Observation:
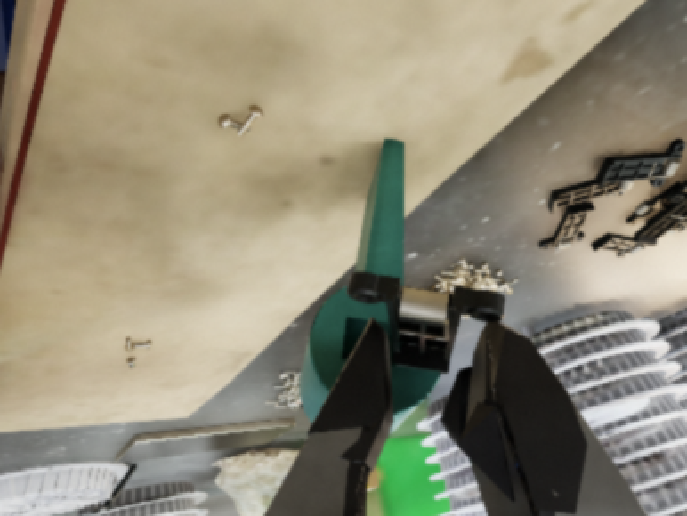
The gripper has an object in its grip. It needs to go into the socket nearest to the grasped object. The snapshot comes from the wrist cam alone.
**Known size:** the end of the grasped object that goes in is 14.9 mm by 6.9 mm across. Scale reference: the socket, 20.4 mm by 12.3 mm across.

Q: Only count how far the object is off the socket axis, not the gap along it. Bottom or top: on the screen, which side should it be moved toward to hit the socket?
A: top
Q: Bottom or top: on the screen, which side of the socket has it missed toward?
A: bottom
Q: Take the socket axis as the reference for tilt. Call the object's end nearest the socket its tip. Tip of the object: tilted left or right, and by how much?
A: Right by 14°
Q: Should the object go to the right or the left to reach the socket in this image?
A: The left
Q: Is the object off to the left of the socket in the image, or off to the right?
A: It's off to the right.
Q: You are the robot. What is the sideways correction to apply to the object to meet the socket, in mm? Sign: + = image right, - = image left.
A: -10 mm
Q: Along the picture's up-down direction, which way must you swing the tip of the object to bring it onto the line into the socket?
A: Downward
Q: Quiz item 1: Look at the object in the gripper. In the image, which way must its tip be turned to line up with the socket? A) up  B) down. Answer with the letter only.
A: B
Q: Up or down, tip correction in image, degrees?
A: Down 7°
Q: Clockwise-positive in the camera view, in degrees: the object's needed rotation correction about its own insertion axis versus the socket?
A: -6°
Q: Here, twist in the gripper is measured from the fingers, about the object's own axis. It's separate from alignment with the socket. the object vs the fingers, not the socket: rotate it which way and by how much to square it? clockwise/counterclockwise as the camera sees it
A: counterclockwise, 8°
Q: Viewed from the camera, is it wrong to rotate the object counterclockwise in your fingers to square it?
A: No
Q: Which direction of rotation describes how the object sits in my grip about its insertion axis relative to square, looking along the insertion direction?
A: Clockwise
